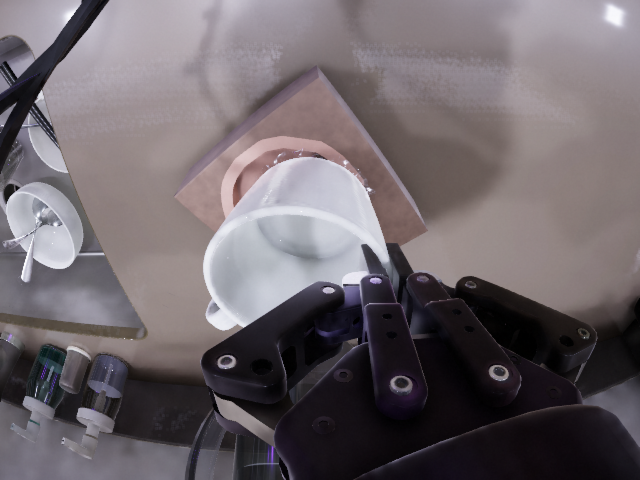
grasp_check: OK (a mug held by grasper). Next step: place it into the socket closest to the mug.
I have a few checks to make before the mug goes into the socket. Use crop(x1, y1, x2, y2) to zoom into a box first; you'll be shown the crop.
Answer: crop(210, 40, 520, 350)
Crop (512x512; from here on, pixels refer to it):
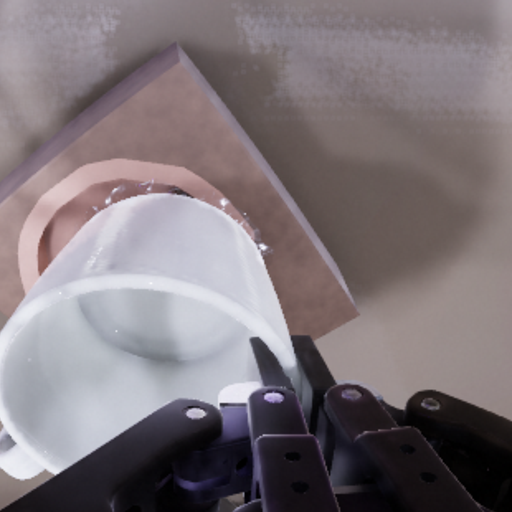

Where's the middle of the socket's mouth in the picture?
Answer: (135, 271)

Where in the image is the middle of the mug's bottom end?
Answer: (167, 279)

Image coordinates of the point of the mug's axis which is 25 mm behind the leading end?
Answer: (160, 318)

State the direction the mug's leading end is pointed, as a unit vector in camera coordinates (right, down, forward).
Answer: [0.07, -0.61, 0.79]

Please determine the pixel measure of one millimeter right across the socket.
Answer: 2.5

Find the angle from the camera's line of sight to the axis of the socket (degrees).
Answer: 33.8

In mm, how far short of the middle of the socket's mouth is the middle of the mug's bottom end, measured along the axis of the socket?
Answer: 14 mm

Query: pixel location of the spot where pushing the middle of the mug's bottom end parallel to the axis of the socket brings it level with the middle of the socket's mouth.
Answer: (166, 259)

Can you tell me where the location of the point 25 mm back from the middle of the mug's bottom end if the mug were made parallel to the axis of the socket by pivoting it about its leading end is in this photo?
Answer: (168, 320)

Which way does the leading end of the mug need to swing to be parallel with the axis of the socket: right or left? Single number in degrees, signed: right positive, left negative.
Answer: -6.5

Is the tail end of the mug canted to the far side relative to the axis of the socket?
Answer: No

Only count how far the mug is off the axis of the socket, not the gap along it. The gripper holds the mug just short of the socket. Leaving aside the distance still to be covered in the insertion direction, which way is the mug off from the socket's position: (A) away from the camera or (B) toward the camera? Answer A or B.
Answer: B

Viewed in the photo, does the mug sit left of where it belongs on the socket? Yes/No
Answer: No

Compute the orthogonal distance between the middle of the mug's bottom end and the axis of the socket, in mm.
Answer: 14
